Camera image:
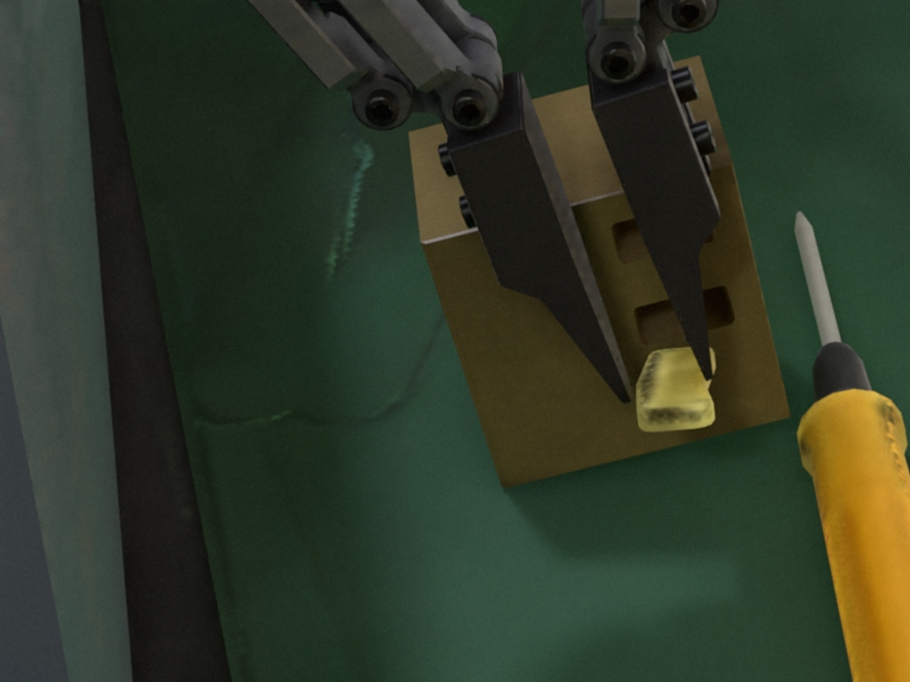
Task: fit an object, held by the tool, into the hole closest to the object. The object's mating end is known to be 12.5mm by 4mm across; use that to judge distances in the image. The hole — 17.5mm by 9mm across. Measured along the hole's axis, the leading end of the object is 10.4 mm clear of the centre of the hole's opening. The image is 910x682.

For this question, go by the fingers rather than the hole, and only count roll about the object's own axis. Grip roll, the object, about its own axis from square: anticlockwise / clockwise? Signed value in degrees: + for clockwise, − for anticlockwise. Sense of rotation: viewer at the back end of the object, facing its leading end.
11

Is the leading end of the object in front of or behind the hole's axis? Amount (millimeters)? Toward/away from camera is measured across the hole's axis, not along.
0.9 mm behind

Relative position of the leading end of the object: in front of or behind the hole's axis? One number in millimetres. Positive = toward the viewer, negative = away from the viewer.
-0.9

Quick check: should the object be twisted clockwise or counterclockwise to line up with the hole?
counterclockwise

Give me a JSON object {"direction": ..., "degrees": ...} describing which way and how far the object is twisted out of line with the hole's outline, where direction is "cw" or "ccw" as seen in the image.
{"direction": "cw", "degrees": 6}

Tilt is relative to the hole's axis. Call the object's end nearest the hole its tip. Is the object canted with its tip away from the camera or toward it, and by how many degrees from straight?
Tip away from the camera, 22°

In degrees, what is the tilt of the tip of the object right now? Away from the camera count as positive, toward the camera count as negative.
+22°

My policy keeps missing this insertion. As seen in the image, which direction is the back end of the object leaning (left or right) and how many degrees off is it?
Left, 7 degrees

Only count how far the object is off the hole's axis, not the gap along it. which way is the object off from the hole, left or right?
left

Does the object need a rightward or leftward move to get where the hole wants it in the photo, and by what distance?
Rightward, 2.2 mm
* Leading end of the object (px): [681, 357]
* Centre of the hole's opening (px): [684, 315]
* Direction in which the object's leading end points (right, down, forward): [0.15, -0.28, 0.95]
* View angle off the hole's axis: 37 deg
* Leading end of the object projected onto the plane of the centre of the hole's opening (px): [673, 322]
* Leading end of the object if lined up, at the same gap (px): [693, 350]
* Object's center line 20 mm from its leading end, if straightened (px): [699, 428]
